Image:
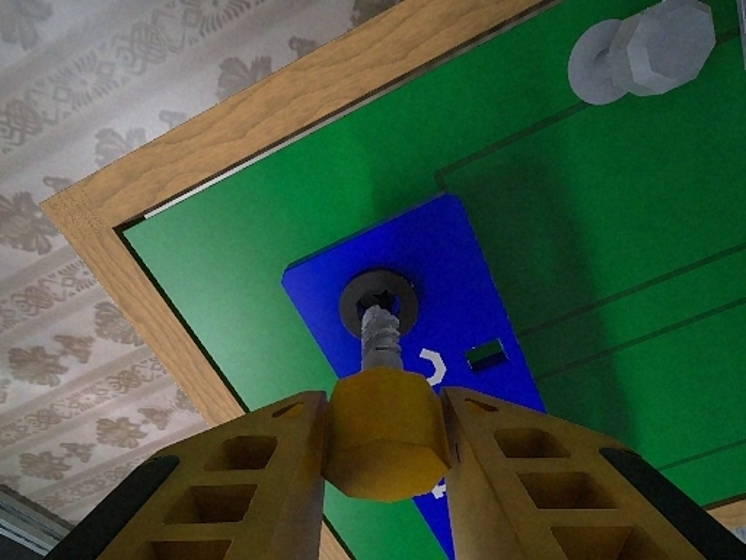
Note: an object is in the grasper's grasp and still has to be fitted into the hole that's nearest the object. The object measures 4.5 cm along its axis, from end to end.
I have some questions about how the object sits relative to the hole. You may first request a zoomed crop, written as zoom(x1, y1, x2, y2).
zoom(280, 250, 450, 420)
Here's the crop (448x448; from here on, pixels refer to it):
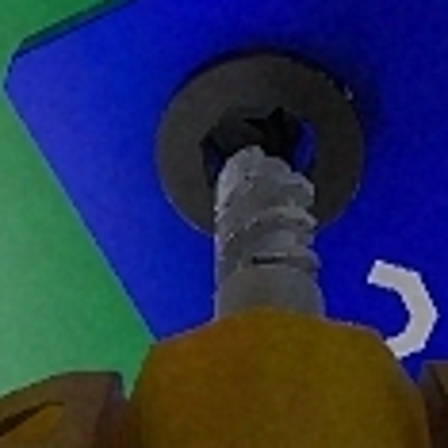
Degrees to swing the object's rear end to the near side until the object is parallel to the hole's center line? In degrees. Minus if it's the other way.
17.1
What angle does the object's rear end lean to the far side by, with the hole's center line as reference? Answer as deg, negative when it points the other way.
17.1
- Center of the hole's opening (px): (260, 156)
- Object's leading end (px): (263, 175)
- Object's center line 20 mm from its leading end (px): (268, 322)
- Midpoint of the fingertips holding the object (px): (276, 411)
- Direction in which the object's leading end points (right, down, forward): [-0.01, -0.62, 0.79]
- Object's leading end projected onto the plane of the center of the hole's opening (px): (262, 153)
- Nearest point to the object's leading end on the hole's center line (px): (261, 178)
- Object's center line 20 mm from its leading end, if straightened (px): (268, 273)
